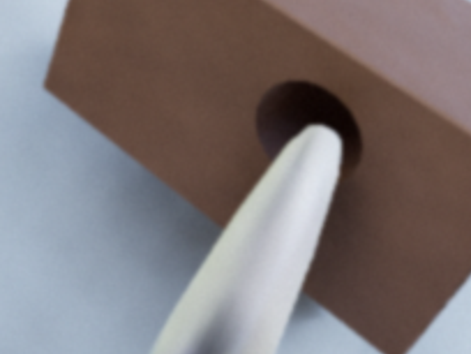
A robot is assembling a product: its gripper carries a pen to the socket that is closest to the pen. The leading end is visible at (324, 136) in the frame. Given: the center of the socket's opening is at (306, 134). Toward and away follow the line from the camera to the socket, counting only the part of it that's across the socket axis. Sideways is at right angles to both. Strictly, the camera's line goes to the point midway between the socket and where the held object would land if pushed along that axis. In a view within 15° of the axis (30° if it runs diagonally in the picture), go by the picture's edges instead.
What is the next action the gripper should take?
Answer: Tilt the pen's back end 12° left and 13° toward the camera, pivoting on its leading end. Move the pen 0.4 cm away from the camera. Then slide it straight in.
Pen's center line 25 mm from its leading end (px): (230, 320)
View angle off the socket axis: 38°
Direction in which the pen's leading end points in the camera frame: [0.48, -0.59, 0.65]
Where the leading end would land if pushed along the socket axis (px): (336, 123)
